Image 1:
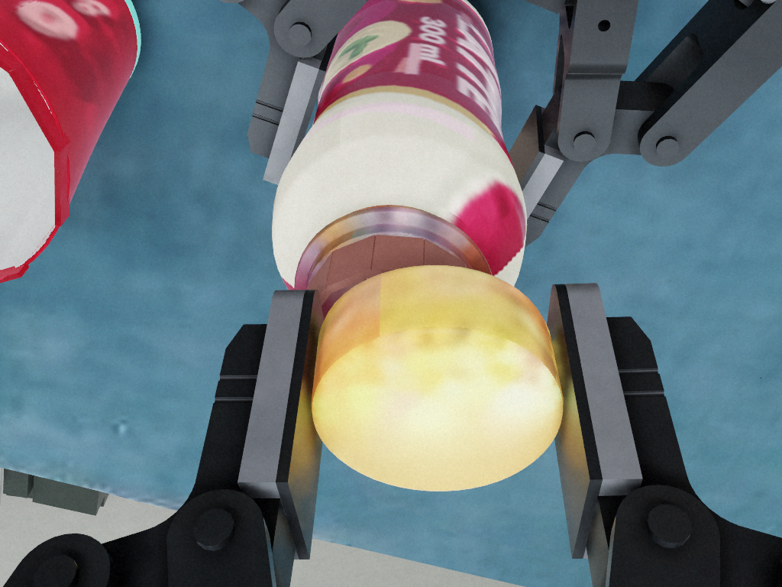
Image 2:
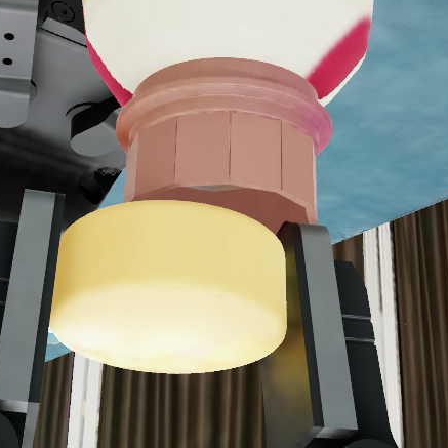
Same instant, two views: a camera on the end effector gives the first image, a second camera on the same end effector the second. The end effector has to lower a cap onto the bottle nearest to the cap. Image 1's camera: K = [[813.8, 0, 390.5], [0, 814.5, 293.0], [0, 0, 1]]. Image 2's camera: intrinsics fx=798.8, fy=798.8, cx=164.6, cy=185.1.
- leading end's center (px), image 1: (432, 348)
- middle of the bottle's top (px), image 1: (391, 349)
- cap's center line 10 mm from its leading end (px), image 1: (433, 392)
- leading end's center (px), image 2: (173, 247)
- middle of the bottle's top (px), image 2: (219, 221)
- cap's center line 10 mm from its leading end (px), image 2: (171, 301)
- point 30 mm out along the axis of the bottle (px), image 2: (212, 400)
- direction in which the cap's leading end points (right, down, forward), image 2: [0.04, -0.86, 0.51]
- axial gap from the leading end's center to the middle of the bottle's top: 4.5 mm
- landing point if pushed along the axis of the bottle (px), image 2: (174, 222)
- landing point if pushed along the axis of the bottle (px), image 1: (432, 332)
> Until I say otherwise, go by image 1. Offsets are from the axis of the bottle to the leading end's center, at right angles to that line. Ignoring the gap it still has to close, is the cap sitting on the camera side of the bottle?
Yes
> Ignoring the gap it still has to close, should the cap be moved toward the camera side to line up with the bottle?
No
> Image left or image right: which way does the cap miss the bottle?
Image right
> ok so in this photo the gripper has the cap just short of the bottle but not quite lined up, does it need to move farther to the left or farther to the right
farther to the left
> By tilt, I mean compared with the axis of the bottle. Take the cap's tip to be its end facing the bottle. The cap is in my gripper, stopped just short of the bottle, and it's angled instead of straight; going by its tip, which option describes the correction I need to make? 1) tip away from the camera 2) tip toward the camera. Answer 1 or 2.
1
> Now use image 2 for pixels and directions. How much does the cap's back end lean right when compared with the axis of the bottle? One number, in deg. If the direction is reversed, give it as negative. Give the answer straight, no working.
1
